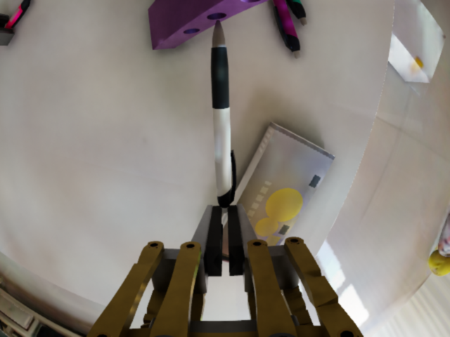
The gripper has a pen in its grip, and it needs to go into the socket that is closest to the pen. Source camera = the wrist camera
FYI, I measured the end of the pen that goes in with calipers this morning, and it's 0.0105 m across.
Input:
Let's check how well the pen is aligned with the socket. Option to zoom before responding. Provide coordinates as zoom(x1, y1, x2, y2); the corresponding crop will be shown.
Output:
zoom(170, 0, 270, 100)
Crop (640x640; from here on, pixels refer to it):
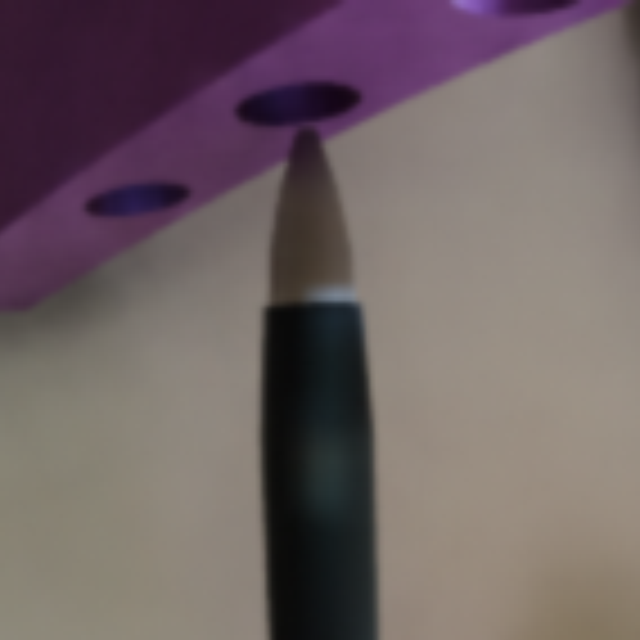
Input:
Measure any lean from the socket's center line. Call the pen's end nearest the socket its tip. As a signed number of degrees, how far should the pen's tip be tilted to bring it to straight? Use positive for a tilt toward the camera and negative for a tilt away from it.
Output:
-7.9°
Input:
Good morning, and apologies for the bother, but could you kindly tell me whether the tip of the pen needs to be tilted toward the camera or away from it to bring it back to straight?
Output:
Away
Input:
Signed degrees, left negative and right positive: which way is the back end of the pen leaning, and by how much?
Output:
-6.0°
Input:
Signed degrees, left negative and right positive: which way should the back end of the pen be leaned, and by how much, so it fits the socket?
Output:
+6.0°
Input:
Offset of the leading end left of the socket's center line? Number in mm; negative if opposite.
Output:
-0.4
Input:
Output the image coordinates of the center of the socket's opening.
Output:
[298, 104]
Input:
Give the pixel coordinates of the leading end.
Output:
[306, 128]
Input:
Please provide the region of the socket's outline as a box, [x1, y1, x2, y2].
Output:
[235, 82, 361, 125]
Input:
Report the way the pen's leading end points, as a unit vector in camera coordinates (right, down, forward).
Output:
[-0.03, -0.88, -0.48]
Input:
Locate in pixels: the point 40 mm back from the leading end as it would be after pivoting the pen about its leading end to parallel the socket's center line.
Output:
[364, 535]
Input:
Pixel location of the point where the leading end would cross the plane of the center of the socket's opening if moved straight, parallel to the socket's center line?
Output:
[301, 93]
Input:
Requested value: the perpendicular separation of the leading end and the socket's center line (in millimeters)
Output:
3.2 mm
